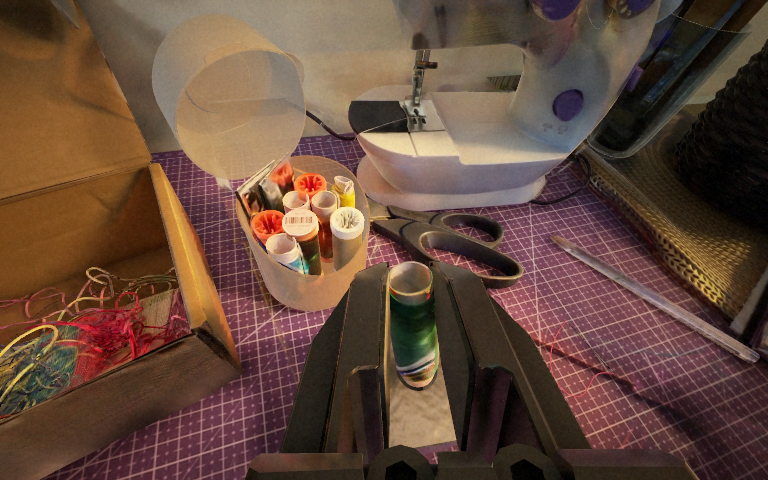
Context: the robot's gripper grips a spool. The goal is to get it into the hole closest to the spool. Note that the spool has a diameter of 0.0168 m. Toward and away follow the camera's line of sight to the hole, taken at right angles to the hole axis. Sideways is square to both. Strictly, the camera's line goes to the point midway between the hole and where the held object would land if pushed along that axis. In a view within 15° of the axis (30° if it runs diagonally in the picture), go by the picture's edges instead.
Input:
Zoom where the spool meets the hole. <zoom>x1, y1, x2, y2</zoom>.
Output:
<zoom>300, 260, 520, 480</zoom>
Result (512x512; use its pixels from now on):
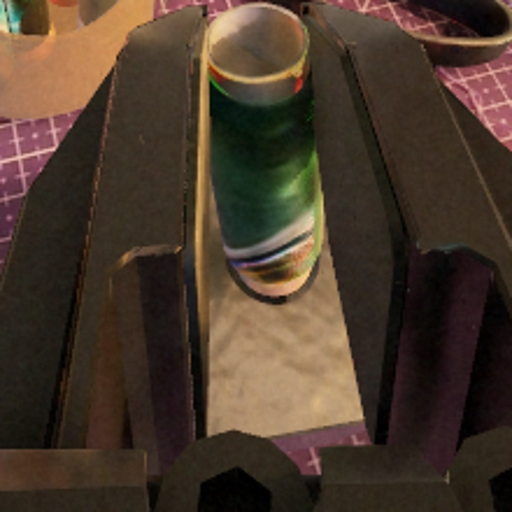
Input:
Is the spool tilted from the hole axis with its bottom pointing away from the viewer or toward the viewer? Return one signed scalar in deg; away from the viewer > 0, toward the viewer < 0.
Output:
-4
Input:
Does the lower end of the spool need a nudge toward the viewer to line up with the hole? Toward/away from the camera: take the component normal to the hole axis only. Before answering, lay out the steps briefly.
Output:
Bottom at [273, 258], hole at [272, 252]
Gap along the axis ≈ 10.4 mm
Pushed straight in, it lands at [263, 274]
Its miss has a component of 22.9 px toward the viewer
Scale that way ≈ 5.32 px/mm
Offset = 22.9 / 5.32 = 4.3 mm
Answer: No
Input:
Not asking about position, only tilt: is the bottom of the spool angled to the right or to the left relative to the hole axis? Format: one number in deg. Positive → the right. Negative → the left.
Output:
16
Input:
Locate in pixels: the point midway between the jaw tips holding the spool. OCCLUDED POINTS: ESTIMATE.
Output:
[254, 18]
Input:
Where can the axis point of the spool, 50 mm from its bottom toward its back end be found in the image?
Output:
[258, 70]
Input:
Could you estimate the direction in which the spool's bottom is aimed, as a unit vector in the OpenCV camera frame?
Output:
[0.11, 0.75, 0.65]
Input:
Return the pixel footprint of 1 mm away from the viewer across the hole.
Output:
5.2
